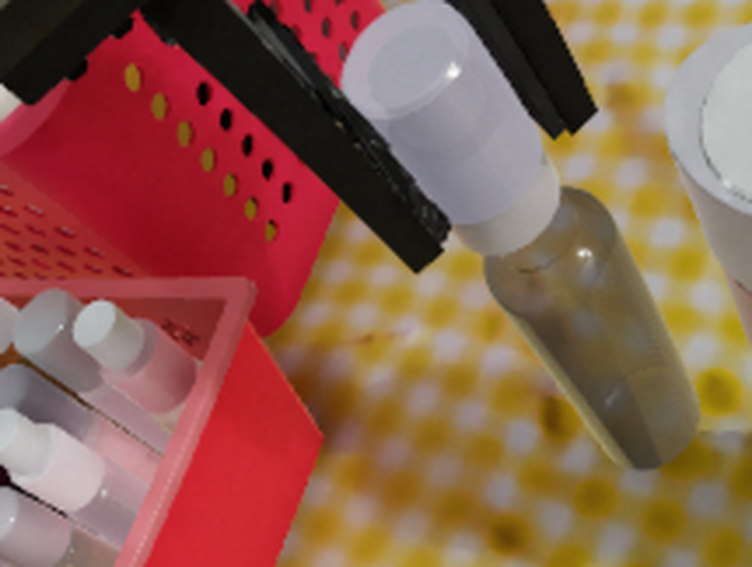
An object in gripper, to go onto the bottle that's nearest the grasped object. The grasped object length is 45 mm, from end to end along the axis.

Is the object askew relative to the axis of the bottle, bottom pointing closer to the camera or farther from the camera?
farther

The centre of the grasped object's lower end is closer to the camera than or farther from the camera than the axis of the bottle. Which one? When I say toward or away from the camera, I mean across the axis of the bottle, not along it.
closer
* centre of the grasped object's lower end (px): (505, 201)
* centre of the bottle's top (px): (534, 229)
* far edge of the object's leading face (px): (479, 163)
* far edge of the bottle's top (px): (516, 201)
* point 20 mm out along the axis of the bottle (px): (497, 172)
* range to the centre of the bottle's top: 21.2 cm
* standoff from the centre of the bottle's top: 15 mm
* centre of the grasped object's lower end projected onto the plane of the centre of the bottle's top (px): (533, 243)
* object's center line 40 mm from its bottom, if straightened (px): (409, 67)
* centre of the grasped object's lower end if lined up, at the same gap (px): (506, 186)
